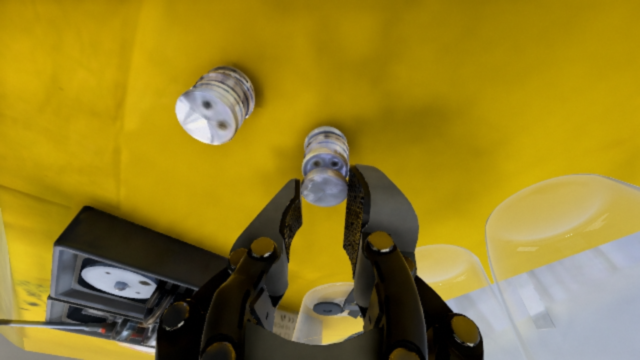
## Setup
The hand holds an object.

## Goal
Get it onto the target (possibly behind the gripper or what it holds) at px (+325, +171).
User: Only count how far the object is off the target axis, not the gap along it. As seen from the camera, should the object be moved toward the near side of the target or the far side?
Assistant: near
